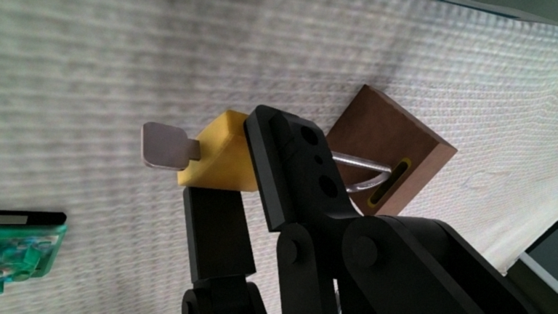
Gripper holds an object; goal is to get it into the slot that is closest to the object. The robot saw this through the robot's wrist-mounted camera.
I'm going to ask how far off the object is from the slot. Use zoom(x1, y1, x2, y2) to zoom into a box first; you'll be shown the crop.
zoom(200, 40, 440, 280)
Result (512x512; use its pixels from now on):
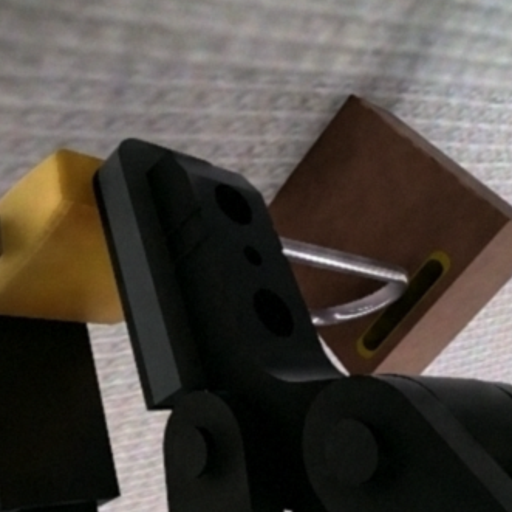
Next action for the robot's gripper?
Twist the object 23° counterclockwise, as seen from its rear end. Then slide it straight in.
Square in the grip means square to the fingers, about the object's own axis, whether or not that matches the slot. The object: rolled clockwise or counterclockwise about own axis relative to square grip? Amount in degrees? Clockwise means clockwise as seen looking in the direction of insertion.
5° clockwise
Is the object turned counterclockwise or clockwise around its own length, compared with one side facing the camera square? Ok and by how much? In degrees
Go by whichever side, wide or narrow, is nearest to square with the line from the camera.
32° counterclockwise
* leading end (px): [381, 302]
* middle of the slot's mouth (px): [401, 306]
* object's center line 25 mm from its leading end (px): [320, 291]
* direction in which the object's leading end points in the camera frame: [0.76, 0.15, 0.63]
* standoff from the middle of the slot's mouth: 9.1 mm
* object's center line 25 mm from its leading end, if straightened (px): [319, 290]
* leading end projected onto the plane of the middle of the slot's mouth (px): [401, 306]
